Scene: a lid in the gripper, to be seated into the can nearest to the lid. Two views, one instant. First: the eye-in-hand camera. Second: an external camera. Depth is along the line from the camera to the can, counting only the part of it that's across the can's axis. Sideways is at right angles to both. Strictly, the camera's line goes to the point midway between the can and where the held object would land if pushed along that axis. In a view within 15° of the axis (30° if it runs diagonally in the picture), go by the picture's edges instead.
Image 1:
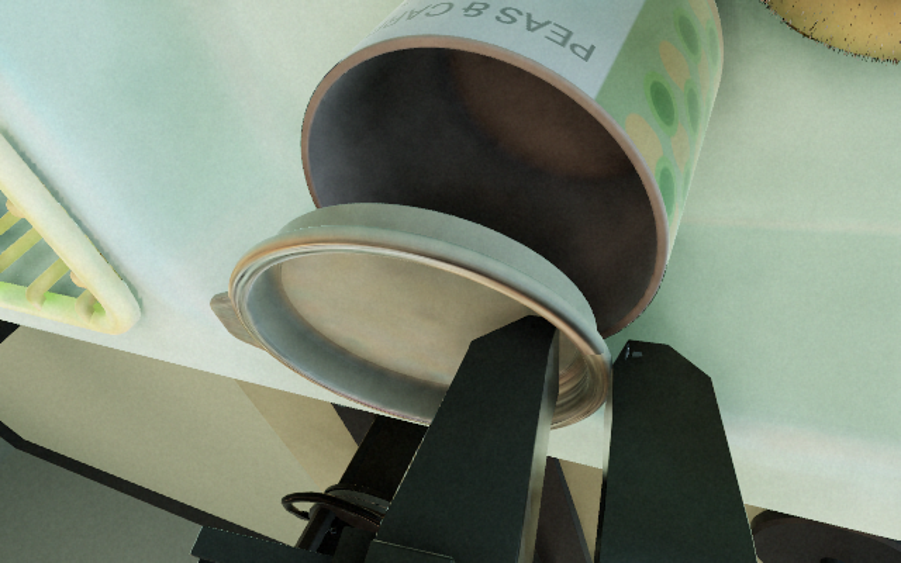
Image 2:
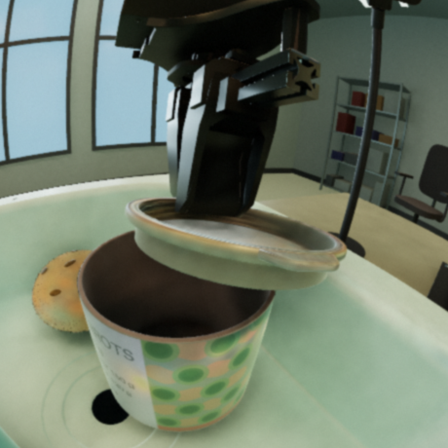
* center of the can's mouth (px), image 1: (468, 223)
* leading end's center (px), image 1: (428, 312)
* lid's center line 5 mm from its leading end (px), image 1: (421, 336)
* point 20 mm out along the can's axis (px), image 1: (414, 312)
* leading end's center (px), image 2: (232, 246)
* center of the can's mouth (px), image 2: (176, 265)
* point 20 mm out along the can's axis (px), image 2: (178, 205)
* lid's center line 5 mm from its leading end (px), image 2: (235, 231)
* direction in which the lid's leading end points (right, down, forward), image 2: [-0.16, 0.95, 0.28]
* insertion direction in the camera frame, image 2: [-0.07, 0.88, 0.48]
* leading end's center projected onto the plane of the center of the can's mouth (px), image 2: (229, 268)
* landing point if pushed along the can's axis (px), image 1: (446, 281)
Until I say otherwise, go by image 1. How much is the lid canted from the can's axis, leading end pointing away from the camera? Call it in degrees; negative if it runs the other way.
-4
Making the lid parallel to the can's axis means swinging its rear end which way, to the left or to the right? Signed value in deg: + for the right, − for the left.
-12
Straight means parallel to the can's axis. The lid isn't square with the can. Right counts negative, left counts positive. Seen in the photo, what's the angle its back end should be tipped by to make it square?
12°
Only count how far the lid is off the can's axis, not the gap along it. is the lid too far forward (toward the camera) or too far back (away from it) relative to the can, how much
too far back, 16.7 mm
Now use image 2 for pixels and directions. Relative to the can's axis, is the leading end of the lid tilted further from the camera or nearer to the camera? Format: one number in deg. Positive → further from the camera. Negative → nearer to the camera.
-12
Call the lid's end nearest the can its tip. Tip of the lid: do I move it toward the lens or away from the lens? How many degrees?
Away from the lens, 12°
